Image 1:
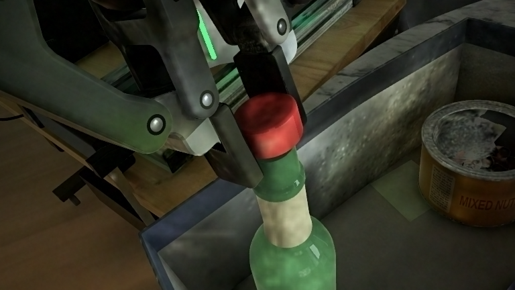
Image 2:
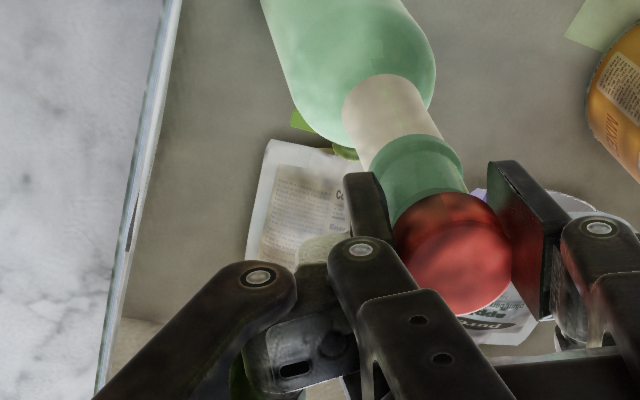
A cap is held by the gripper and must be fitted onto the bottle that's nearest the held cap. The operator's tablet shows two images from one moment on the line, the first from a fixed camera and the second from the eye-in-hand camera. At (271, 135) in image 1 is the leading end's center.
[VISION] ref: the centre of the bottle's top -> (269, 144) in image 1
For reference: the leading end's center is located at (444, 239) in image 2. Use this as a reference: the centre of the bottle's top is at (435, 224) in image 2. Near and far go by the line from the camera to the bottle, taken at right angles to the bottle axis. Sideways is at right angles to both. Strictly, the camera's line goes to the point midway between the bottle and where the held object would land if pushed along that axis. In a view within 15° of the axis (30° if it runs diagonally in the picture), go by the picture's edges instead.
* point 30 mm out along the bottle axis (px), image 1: (252, 84)
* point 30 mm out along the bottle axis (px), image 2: (471, 309)
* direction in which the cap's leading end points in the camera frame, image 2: [-0.09, -0.47, 0.88]
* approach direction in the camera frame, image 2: [-0.11, -0.54, 0.83]
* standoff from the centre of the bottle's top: 4.2 mm
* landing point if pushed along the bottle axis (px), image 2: (440, 229)
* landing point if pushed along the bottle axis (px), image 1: (273, 143)
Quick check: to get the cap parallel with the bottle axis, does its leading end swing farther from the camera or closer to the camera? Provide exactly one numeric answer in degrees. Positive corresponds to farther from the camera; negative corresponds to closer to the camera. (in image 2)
-5
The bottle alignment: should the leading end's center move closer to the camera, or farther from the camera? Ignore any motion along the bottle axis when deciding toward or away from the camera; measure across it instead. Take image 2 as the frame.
closer
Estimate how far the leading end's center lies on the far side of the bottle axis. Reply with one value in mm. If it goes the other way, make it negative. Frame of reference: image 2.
1.9
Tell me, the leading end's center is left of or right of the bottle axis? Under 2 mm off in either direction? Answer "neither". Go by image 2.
neither
